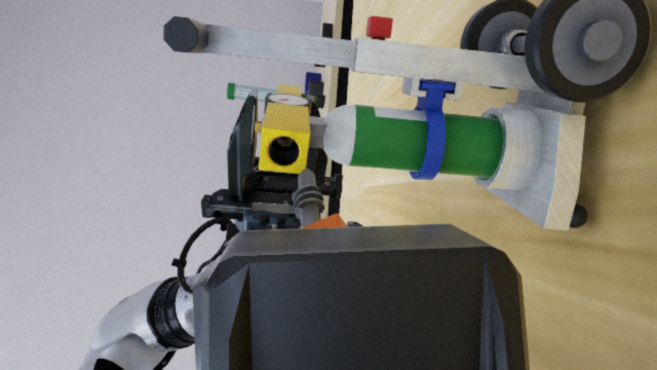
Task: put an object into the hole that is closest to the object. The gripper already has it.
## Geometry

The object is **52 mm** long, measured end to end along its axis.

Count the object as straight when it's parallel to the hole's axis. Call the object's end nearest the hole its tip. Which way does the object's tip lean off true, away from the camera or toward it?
Toward
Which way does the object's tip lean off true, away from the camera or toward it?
Toward
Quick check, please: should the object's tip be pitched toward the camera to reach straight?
No
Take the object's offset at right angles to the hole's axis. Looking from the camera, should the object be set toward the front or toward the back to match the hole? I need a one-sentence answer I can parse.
It should be set toward the front.
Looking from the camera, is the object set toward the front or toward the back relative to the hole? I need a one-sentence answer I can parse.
It is set toward the back.
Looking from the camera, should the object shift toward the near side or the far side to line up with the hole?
Near side
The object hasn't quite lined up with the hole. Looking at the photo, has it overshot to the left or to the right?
It has overshot to the right.
